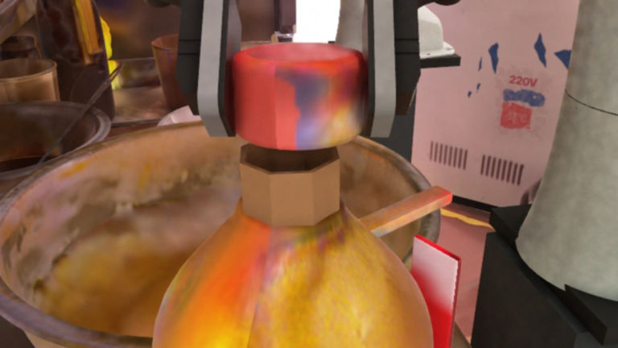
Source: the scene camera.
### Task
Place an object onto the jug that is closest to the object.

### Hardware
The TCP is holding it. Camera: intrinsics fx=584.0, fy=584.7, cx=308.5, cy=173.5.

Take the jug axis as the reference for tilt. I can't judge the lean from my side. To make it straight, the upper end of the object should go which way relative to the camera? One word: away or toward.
toward
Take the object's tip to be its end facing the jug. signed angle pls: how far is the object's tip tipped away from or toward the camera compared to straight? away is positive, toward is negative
-4°
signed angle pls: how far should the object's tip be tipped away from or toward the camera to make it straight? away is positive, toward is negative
+4°
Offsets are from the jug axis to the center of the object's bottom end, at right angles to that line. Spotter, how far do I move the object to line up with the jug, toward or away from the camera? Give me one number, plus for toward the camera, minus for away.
-2.5 mm
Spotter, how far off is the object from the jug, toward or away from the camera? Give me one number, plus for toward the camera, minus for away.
+2.5 mm
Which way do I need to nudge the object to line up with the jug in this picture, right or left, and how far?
Left, 3.2 mm
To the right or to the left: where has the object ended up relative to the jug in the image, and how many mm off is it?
To the right, 3.2 mm
